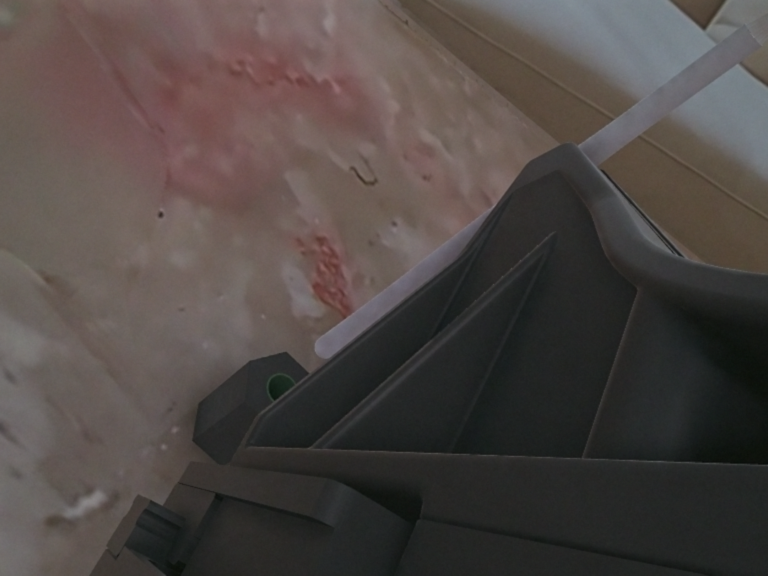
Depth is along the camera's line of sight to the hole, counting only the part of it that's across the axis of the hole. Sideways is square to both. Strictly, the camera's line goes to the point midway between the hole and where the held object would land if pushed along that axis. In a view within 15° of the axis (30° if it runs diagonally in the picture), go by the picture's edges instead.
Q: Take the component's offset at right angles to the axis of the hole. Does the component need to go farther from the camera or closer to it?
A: Farther from the camera, by 11.0 mm.

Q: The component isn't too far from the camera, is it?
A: No, it isn't.

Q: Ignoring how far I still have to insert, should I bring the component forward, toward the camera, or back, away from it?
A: I should bring it back.
